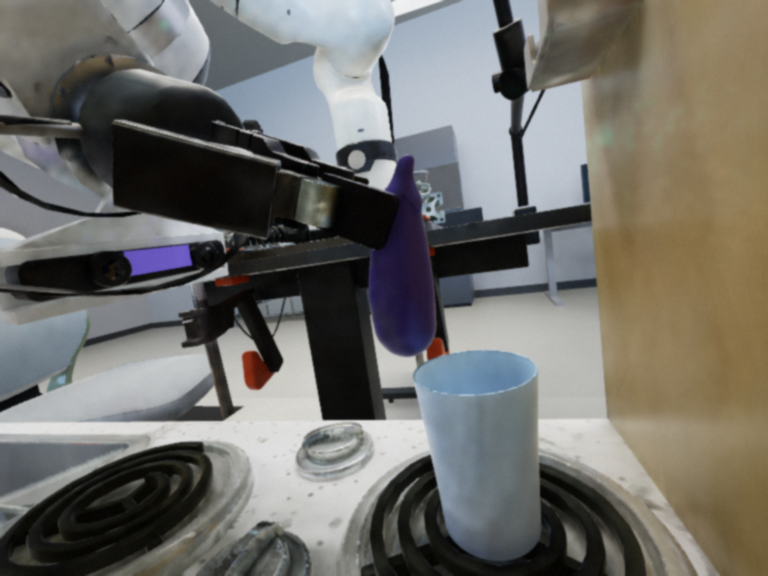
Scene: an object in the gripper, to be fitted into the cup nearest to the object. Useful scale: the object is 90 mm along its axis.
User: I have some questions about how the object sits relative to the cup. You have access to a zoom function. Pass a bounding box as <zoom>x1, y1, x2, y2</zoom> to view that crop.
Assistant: <zoom>160, 110, 530, 480</zoom>
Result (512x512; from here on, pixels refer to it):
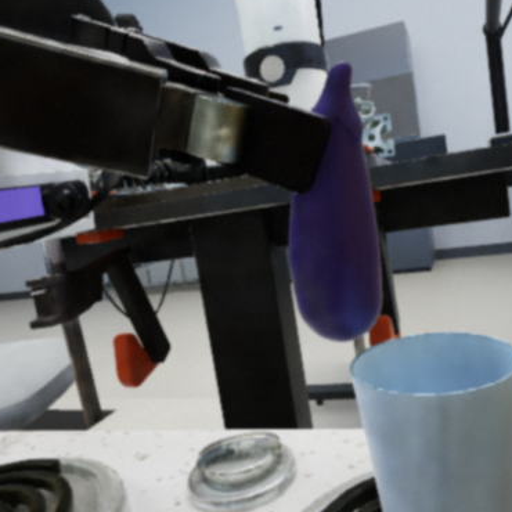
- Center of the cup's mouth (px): (432, 358)
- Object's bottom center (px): (344, 339)
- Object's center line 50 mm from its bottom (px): (335, 193)
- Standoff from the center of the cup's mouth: 1 mm
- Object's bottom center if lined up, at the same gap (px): (431, 354)
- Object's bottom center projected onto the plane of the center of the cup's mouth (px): (344, 342)
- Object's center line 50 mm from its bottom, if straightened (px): (323, 194)

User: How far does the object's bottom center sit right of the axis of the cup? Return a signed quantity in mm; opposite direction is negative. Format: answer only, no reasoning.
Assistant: -26

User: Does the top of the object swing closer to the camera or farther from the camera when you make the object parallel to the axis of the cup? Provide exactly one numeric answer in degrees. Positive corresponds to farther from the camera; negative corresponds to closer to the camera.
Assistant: 0.9

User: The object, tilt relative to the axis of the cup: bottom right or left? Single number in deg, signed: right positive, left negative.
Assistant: -4.5

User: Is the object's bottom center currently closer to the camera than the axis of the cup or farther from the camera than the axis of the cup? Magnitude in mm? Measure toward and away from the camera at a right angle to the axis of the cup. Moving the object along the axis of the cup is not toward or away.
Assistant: Farther, 23 mm
